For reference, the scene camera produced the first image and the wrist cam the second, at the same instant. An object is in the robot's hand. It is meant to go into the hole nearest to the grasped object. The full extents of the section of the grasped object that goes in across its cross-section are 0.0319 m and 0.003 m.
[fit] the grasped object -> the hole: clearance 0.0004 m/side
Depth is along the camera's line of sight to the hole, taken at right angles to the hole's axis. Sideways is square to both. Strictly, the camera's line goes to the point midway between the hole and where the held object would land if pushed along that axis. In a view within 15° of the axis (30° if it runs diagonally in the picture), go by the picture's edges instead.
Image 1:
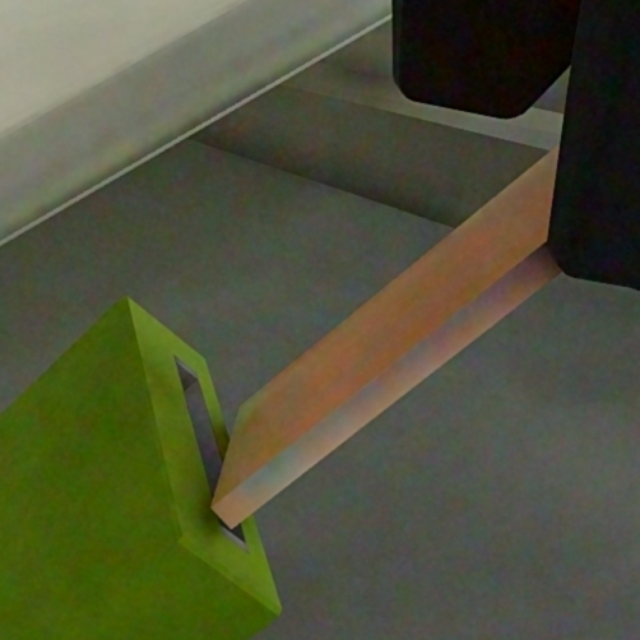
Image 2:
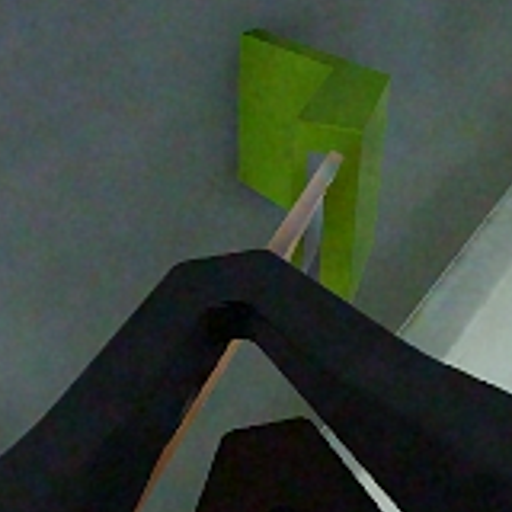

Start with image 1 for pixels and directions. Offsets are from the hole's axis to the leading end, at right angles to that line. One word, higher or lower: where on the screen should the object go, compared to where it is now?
higher
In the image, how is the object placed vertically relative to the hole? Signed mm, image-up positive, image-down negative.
-3.4 mm
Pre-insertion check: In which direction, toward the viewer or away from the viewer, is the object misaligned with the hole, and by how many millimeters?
Toward the viewer, 3.9 mm
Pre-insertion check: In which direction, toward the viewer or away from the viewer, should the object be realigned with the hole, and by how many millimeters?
Away from the viewer, 3.9 mm
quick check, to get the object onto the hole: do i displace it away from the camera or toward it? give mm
away from the camera, 3.9 mm
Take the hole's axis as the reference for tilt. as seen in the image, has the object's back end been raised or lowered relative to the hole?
it's been lowered.
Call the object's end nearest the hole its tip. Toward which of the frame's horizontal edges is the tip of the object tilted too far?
Toward the top edge
